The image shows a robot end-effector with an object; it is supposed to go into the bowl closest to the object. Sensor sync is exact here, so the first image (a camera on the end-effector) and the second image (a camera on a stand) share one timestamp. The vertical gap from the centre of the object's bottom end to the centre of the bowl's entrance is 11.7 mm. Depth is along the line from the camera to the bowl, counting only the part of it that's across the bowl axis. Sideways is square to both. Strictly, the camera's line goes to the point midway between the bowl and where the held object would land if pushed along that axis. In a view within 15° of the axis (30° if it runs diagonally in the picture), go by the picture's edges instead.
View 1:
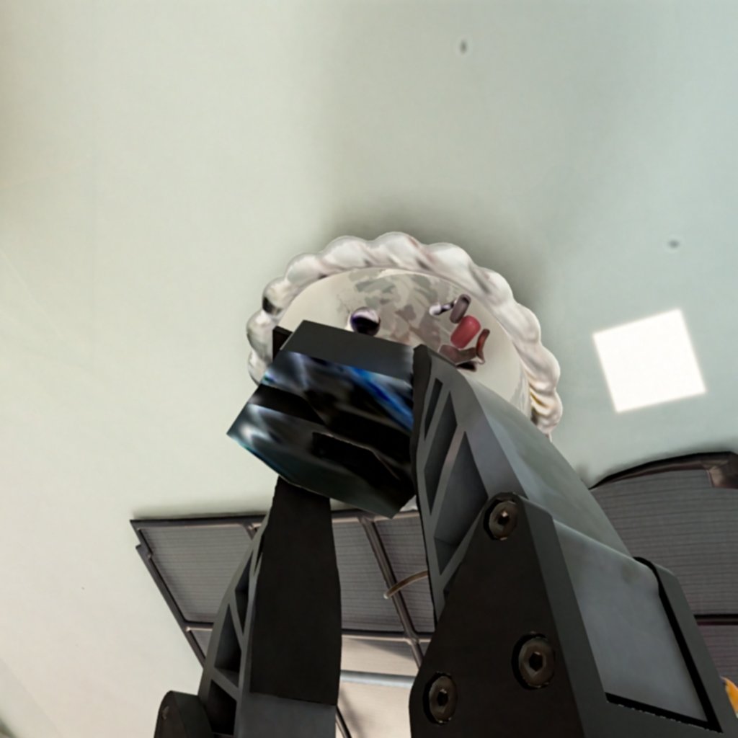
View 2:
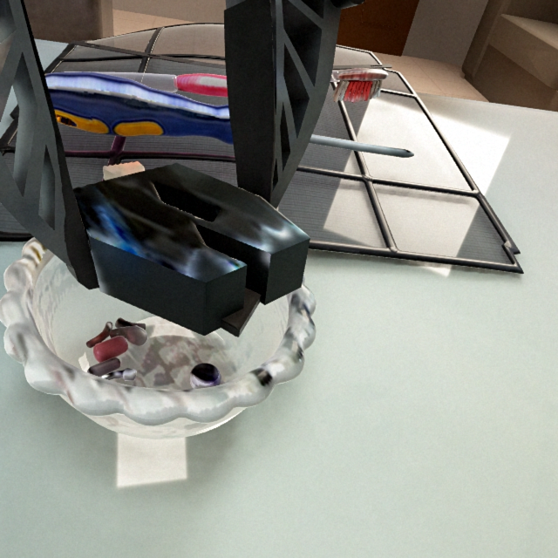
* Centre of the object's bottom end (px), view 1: [356, 399]
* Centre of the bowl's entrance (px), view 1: [392, 394]
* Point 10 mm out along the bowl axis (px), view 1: [382, 413]
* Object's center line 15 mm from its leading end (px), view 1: [338, 432]
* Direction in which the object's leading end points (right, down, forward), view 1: [0.27, -0.49, 0.83]
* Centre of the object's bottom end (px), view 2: [186, 266]
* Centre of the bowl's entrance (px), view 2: [169, 282]
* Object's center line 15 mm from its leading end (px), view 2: [189, 220]
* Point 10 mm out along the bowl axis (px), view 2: [170, 255]
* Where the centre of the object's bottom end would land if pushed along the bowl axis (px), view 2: [184, 298]
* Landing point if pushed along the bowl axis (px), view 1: [368, 377]
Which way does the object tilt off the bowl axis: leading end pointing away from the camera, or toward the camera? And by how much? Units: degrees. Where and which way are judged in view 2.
Toward, 1°
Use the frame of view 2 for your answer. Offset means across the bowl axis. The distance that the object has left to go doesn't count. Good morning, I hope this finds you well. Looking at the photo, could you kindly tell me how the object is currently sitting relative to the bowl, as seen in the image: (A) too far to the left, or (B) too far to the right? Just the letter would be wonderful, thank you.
B
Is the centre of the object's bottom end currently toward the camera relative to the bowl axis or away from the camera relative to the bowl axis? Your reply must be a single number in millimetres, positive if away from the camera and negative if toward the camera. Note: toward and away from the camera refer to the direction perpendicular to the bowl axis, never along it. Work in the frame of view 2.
-6.5
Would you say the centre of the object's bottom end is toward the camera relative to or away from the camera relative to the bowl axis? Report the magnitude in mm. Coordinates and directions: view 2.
Toward, 6.5 mm
